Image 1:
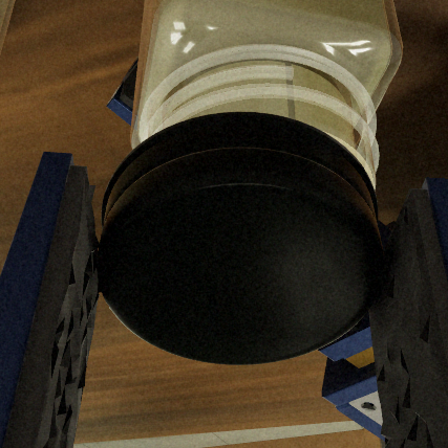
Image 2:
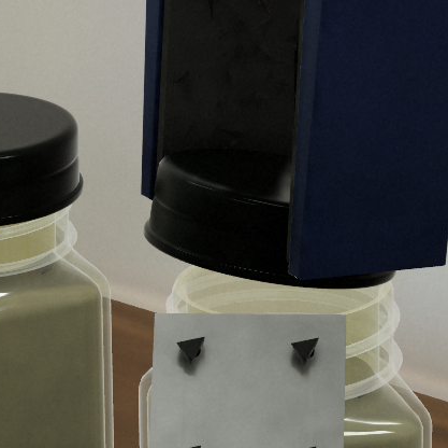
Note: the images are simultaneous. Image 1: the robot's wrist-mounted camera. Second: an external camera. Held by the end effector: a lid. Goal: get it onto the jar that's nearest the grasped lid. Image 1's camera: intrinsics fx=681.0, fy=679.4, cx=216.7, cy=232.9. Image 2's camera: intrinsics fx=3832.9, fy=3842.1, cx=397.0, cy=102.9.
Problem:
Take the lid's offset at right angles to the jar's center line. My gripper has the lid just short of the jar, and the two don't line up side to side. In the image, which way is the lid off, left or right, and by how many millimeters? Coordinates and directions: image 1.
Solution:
Left, 3 mm
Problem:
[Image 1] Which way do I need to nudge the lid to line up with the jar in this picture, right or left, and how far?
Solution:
Right, 3 mm
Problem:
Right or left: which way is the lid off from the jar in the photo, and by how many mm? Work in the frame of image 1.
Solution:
Left, 3 mm
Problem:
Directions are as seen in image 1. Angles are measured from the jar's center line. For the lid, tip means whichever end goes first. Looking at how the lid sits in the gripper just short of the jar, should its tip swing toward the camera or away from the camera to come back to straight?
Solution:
Its tip should swing 12° toward the camera.
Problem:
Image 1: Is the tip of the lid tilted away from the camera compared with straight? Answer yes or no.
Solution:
yes
